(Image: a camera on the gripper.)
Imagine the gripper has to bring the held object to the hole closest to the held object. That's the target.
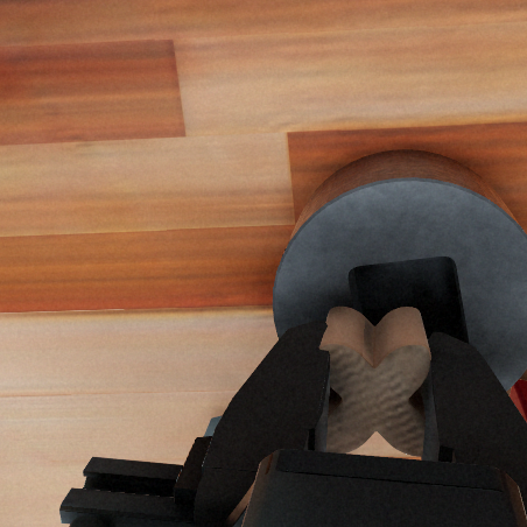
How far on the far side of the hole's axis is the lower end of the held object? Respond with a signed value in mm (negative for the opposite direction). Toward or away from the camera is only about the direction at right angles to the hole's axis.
+10.5
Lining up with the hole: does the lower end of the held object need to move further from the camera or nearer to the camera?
nearer
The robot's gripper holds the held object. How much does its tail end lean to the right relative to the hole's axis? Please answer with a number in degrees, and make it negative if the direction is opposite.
+1
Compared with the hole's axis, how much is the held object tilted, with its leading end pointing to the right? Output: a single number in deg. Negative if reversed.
-1
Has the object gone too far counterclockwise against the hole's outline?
No
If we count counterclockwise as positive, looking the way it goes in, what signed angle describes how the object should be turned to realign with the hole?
8°
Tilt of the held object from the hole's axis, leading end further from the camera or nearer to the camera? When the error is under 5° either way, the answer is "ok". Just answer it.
further
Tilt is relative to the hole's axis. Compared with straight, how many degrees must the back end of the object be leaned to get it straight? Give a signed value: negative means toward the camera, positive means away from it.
+12°
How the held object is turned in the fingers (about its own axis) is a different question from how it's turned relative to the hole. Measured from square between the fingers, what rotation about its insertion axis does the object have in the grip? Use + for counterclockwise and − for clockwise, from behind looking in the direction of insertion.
6°
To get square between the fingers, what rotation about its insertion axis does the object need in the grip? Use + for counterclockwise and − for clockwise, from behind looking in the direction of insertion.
-6°
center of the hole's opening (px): (409, 310)
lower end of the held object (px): (376, 353)
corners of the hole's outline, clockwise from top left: (345, 268), (456, 252), (470, 352), (365, 366)
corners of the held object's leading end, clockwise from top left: (327, 306), (422, 304), (425, 400), (330, 402)
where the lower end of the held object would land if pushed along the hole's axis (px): (376, 346)
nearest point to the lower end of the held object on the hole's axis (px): (409, 317)
